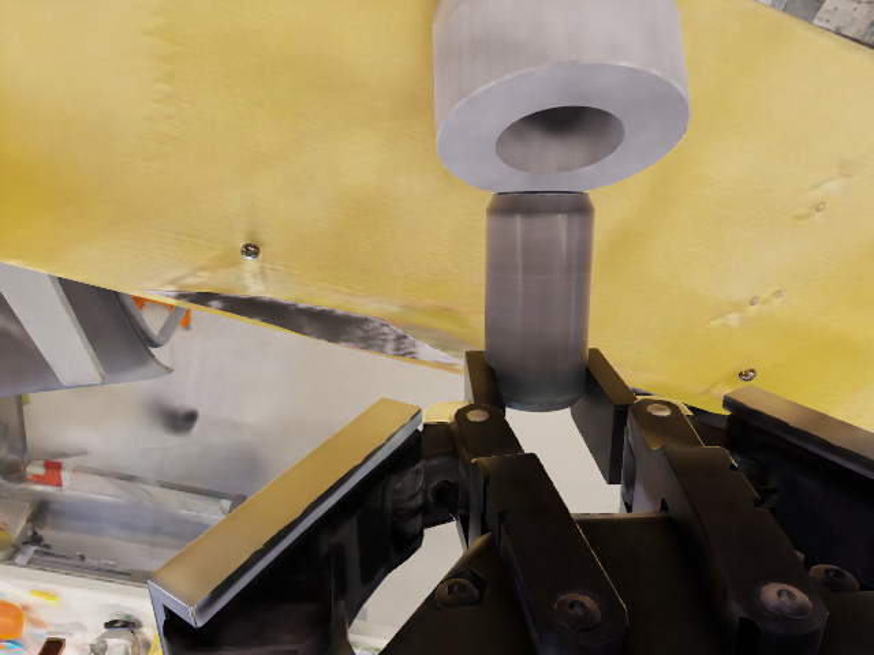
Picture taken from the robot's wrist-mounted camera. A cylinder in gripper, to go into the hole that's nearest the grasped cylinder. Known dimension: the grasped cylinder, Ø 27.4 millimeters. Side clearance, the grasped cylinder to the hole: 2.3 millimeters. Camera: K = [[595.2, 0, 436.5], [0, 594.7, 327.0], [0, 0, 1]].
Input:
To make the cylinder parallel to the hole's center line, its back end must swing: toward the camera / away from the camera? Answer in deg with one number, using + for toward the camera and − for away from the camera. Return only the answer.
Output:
28

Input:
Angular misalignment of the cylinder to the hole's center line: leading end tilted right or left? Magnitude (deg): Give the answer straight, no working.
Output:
6° right

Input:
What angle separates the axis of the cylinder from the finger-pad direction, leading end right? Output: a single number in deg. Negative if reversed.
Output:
0

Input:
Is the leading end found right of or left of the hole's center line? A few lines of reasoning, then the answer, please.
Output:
Leading end at (539, 193), hole at (558, 143)
Gap along the axis ≈ 13.0 mm
Pushed straight in, it lands at (536, 146)
Its miss has a component of 22.2 px left
Scale that way ≈ 4.03 px/mm
Offset = 22.2 / 4.03 = 5.5 mm
Answer: Left
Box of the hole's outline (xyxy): [495, 105, 624, 173]
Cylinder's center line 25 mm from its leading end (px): (537, 291)
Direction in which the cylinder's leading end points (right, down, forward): [-0.02, -0.96, -0.27]
